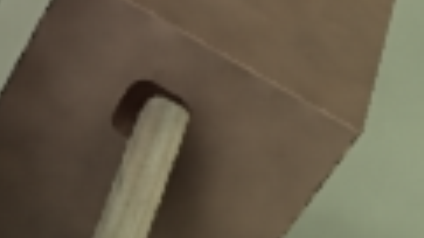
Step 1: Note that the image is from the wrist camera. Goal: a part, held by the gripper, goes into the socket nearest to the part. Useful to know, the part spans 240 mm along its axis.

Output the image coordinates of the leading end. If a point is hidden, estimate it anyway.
(164, 115)

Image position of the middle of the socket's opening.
(150, 116)

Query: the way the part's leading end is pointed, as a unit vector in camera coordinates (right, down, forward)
[0.32, -0.76, 0.56]

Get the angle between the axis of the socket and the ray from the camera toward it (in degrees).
30.7

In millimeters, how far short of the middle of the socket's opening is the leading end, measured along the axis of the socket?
3.9 mm

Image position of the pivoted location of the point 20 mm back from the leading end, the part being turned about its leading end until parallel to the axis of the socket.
(140, 173)

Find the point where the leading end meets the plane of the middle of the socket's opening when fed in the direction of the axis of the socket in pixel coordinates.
(169, 104)

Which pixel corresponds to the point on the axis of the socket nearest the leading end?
(146, 127)

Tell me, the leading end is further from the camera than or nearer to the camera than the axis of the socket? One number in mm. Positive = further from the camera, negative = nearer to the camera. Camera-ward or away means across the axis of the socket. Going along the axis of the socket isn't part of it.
-3.7

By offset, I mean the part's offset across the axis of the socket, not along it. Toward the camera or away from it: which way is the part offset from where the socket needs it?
Toward

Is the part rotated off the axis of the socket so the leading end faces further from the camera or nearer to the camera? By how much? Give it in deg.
12.5° nearer

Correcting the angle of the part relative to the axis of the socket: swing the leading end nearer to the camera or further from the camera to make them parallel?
Further

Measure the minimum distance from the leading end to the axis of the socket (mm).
4.2
